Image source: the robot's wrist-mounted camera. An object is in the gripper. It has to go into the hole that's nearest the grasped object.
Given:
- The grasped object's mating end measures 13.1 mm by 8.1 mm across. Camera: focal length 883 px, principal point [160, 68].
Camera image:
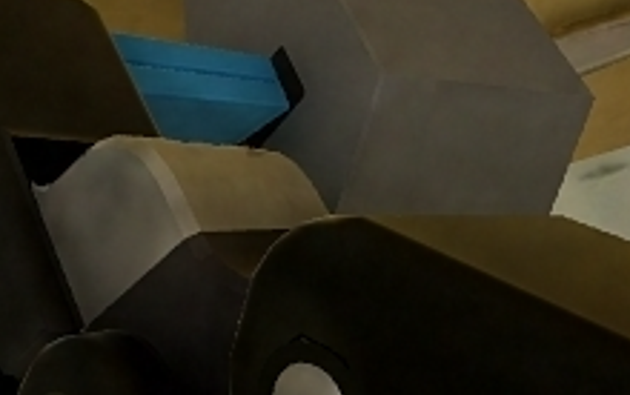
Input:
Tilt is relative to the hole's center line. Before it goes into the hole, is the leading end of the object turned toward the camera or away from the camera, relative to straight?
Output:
away
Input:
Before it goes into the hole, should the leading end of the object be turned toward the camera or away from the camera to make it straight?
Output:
toward
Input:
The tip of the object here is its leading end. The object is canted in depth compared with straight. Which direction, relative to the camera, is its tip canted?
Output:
Away from the camera
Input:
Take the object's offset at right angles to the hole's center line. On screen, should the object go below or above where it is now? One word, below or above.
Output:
above
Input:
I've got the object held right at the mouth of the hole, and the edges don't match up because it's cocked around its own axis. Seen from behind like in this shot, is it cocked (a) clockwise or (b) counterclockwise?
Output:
a
